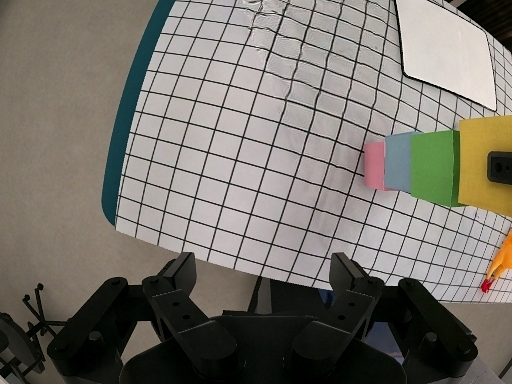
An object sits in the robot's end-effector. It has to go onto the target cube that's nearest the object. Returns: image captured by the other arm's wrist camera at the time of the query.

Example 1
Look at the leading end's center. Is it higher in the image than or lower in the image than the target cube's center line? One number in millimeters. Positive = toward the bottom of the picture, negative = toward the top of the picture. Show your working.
Leading end at (480, 162), target cube at (475, 169)
Gap along the axis ≈ 7.8 mm
Pushed straight on, it lands at (474, 162)
Its miss has a component of 7.5 px toward the top of the picture
Scale that way ≈ 1.05 px/mm
Offset = 7.5 / 1.05 = 7.1 mm
Answer: -7.1

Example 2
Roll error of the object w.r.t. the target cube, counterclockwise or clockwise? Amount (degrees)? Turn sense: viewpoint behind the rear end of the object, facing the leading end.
1° counterclockwise

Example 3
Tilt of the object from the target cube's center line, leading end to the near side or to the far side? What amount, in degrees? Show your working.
Leading end at (480, 162)
10 mm back along its center line: (488, 163)
If it were straight, that would be at (487, 163)
The difference has a component of 0.5 px to the far side
At about 0.57 px/mm, that's 0.5 / 0.57 = 0.9 mm
Its rear end leans asin(0.9 / 10) = 5° that way, so its leading end points to the near side
Answer: 5° to the near side

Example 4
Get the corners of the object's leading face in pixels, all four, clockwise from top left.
(458, 119), (496, 128), (494, 198), (457, 202)

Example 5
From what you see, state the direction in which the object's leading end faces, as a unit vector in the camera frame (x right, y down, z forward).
[-0.06, -0.15, 0.99]

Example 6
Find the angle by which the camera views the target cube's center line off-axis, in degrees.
51

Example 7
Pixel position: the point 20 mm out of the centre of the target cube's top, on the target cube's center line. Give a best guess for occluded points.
(490, 171)
